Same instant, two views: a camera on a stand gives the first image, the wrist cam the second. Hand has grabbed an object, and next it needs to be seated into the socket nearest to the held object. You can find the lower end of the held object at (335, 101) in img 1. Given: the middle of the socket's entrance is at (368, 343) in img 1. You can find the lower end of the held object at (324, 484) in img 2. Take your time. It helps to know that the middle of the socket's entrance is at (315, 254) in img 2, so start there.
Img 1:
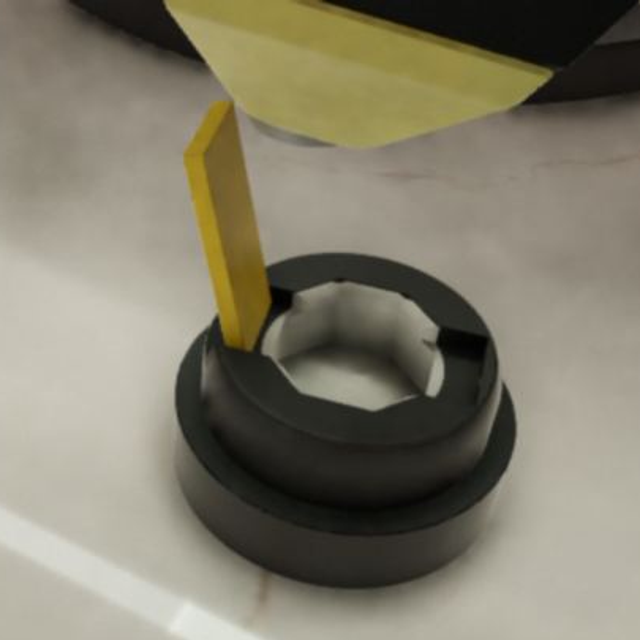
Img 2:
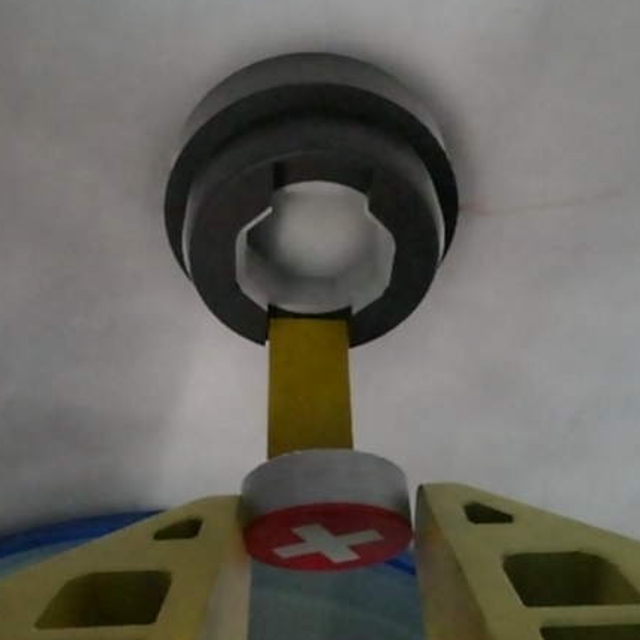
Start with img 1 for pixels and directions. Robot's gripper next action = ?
Tilt the object's rear end 13° to the right, pivoting on its leading end. Shift the object 9.8 mm to the right and 0.7 mm toward the viewer. Then slide it straight in.
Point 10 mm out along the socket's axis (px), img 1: (378, 291)
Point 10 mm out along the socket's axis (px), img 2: (318, 292)
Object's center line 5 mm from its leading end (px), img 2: (326, 521)
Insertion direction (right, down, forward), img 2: [-0.04, -0.64, 0.76]
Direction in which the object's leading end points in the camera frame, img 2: [-0.04, -0.80, 0.59]
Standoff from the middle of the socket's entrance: 38.6 mm
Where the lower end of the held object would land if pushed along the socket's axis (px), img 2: (313, 301)
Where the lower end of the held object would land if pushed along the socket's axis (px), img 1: (302, 329)
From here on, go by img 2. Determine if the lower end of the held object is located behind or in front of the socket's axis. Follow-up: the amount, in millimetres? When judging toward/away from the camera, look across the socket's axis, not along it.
Behind, 9.7 mm
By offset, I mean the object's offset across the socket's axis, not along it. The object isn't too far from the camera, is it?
Yes, it is.
